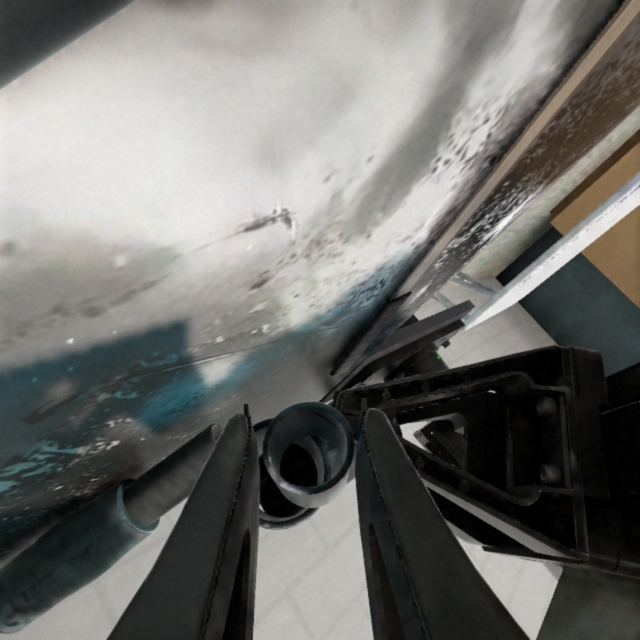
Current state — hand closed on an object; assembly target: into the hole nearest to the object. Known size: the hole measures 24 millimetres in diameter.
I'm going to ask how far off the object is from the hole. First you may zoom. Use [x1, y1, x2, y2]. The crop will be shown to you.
[200, 360, 460, 620]
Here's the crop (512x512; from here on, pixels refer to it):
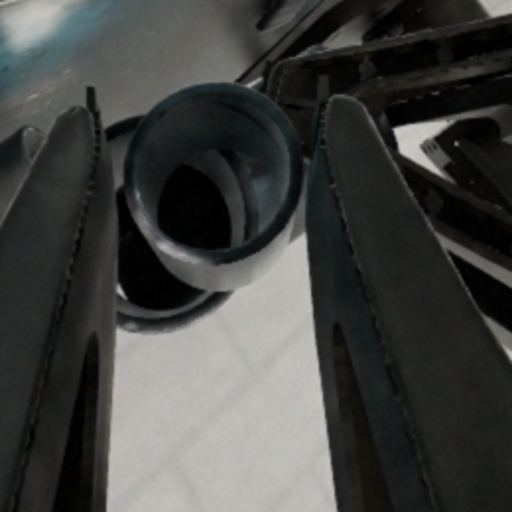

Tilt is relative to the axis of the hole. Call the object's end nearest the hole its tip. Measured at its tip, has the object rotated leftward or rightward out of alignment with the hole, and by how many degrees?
Rightward, 4.6°

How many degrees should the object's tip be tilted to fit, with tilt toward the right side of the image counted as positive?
-4.6°
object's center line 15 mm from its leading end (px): (215, 186)

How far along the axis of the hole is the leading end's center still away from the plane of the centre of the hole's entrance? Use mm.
Hard to tell from nearly end-on: about 0 to 10 mm. A side view would help.
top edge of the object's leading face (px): (220, 139)
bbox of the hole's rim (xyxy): [63, 126, 245, 318]

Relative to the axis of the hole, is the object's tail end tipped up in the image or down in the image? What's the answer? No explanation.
up

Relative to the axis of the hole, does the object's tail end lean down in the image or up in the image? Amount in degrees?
5.7 deg up
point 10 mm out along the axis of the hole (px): (153, 210)

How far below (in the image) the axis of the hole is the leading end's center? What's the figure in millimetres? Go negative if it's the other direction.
0
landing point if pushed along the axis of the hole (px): (218, 214)
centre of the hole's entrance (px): (155, 217)
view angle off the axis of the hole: 5.0 deg
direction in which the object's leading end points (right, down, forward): [0.01, 0.51, 0.86]
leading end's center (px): (220, 212)
